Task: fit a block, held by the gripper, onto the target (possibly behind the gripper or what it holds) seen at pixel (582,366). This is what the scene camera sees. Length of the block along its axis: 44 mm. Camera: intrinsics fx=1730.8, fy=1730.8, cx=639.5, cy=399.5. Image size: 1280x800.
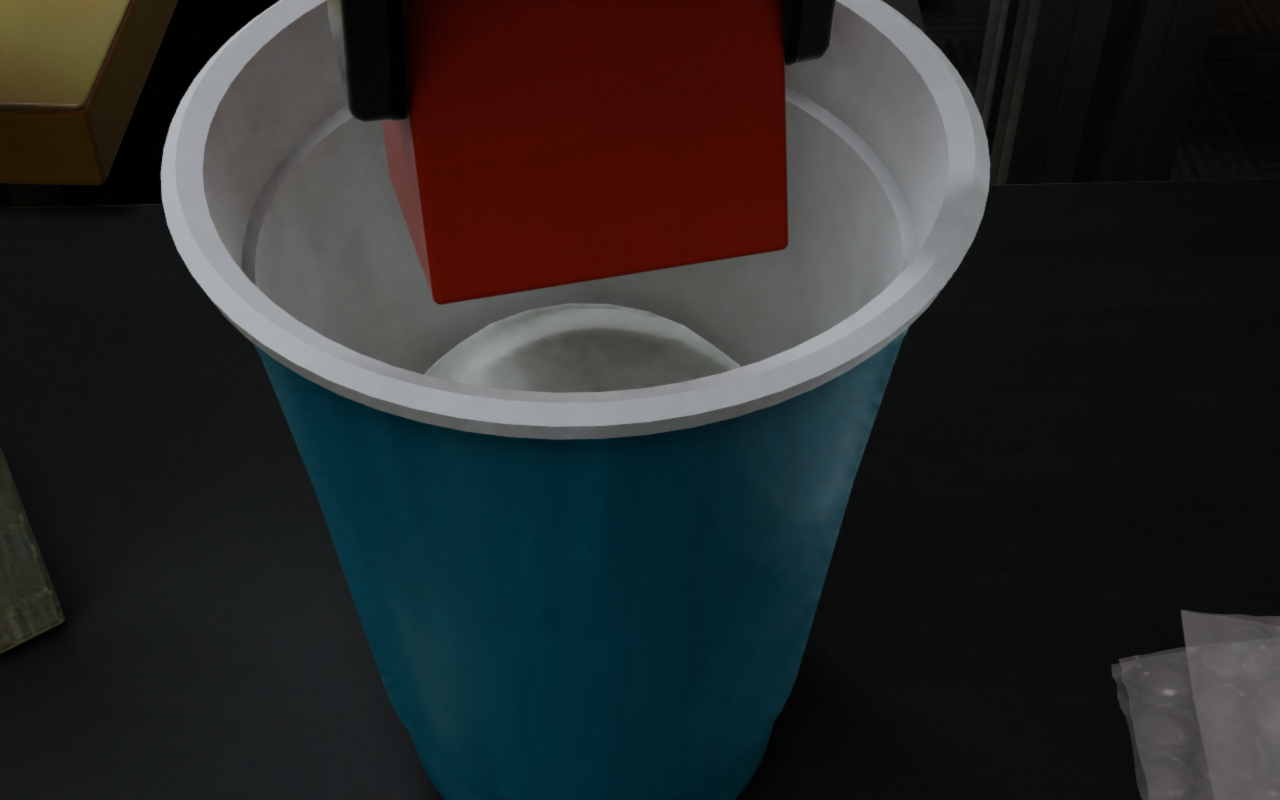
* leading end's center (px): (577, 213)
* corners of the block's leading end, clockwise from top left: (389, 180), (693, 135), (790, 251), (434, 308)
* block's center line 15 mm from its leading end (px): (567, 103)
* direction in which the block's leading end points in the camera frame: [0.06, 0.88, 0.48]
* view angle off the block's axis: 67.6°
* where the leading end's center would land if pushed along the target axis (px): (581, 358)
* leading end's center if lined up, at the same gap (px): (579, 221)
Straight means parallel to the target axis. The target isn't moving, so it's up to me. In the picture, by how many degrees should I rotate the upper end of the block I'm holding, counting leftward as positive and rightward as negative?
-3.0°
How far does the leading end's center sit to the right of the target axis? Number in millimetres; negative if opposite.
-0.2
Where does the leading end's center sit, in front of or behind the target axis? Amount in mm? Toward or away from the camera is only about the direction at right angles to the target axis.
1.6 mm behind
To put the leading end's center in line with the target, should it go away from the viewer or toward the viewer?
toward
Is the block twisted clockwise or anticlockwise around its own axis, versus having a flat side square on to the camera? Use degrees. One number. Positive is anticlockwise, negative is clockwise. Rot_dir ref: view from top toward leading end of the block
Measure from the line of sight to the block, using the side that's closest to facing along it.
10.6
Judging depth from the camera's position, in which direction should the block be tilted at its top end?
Toward the camera's position
